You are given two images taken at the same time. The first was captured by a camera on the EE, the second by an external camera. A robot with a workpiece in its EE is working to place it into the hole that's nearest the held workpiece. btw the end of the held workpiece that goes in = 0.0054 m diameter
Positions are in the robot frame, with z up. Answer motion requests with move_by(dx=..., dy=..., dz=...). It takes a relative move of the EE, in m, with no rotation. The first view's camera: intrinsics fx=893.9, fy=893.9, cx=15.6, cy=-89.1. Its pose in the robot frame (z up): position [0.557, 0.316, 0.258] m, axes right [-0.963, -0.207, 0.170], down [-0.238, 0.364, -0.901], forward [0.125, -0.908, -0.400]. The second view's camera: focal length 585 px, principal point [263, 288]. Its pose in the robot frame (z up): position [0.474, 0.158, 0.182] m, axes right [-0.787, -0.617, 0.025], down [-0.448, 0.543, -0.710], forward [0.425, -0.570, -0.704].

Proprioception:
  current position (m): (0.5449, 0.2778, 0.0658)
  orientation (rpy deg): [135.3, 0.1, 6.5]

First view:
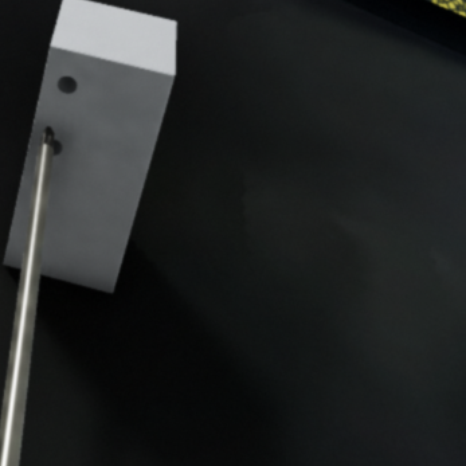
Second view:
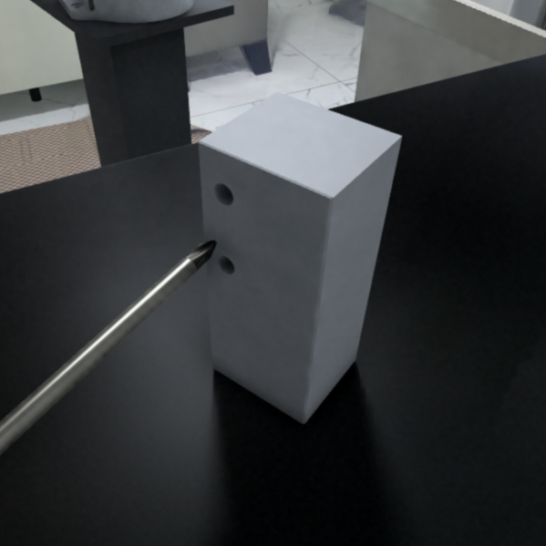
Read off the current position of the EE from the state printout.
(0.5449, 0.2778, 0.0658)
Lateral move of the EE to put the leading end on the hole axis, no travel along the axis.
move_by(dx=-0.0030, dy=-0.0001, dz=-0.0085)
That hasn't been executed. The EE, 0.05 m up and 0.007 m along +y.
move_by(dx=0.0000, dy=0.0070, dz=0.0500)
